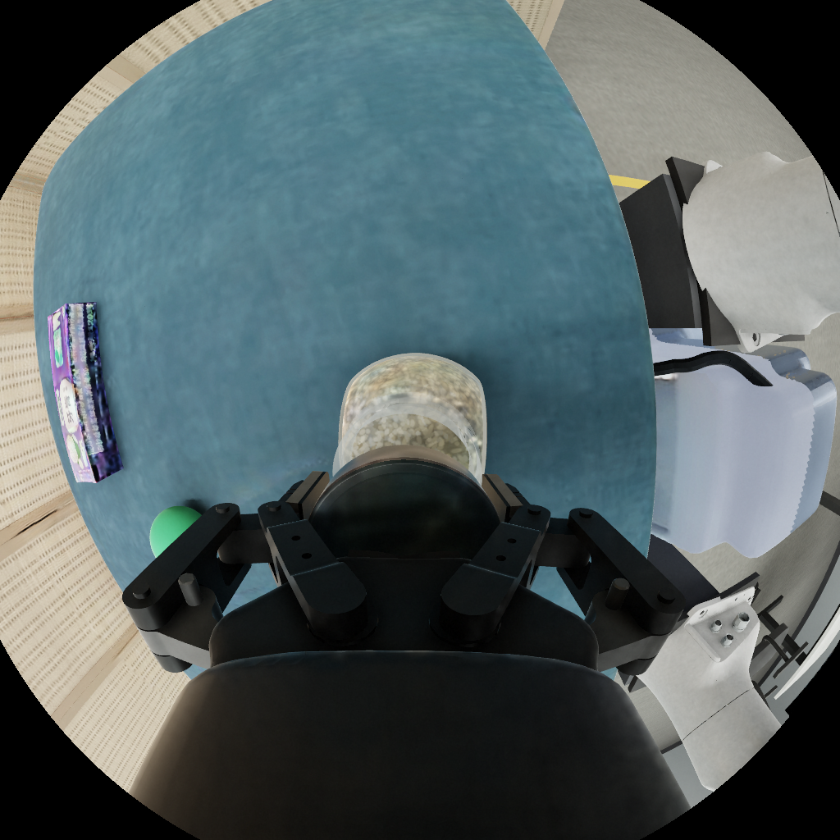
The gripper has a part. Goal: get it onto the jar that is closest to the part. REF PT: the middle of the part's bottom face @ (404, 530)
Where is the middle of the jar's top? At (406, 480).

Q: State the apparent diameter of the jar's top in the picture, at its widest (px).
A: 151

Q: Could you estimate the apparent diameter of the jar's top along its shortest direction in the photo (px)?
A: 136

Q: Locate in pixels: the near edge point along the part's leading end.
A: (418, 445)

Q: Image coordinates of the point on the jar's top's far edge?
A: (395, 542)

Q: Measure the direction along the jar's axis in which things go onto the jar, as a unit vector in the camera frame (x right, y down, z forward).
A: [0.04, -0.23, 0.97]

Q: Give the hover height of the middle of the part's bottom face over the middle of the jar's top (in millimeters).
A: 14.9

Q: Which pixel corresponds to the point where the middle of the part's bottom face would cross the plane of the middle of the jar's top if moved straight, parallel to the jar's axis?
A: (407, 510)

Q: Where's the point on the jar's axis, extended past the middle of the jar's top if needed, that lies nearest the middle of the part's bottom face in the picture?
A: (402, 497)

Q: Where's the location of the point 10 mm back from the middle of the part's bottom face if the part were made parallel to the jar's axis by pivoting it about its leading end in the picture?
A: (401, 545)

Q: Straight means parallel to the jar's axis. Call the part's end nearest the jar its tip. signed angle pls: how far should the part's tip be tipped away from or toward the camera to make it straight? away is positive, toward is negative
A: -7°

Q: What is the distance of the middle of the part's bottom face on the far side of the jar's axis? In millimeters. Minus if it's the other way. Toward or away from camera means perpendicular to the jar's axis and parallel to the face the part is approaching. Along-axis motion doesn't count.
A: 13.6

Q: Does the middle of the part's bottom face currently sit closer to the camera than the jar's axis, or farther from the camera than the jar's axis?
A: Farther
